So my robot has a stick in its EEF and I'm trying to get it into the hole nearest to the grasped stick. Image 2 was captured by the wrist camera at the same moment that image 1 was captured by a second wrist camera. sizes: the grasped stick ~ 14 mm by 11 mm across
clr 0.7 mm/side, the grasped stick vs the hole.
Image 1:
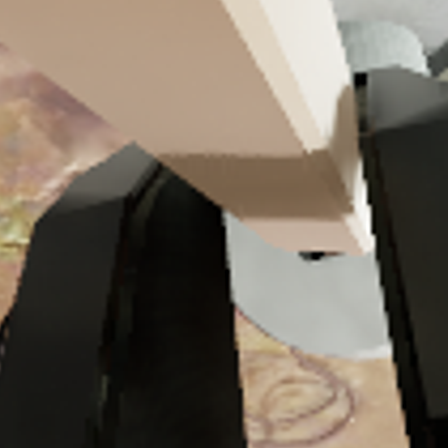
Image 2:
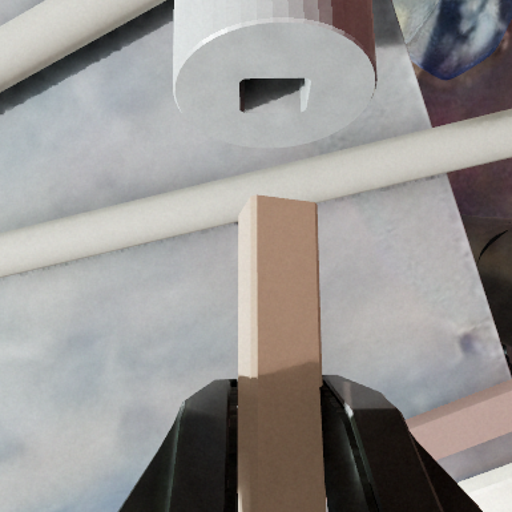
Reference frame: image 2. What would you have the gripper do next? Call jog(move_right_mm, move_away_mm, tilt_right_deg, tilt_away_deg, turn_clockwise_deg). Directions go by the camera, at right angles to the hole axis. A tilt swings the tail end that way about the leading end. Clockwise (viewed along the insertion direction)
jog(0.0, 4.1, 1, 1, -16)
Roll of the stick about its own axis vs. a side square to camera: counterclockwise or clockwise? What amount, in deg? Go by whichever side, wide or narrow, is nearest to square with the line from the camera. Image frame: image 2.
19° clockwise
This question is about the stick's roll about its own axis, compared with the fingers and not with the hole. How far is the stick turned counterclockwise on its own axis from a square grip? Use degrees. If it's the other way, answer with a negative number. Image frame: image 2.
-15
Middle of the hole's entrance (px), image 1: [338, 216]
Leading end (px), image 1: [324, 211]
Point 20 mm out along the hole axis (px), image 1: [324, 194]
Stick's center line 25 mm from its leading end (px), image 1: [302, 178]
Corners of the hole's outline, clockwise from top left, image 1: [286, 190], [376, 170], [392, 243], [300, 263]
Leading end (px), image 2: [277, 210]
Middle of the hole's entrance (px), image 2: [274, 96]
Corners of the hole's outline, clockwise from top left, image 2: [239, 78], [311, 77], [305, 112], [239, 113]
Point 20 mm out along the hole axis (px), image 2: [276, 179]
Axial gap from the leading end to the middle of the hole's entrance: 28.8 mm
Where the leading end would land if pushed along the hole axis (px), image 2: [273, 84]
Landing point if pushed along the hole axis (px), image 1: [344, 240]
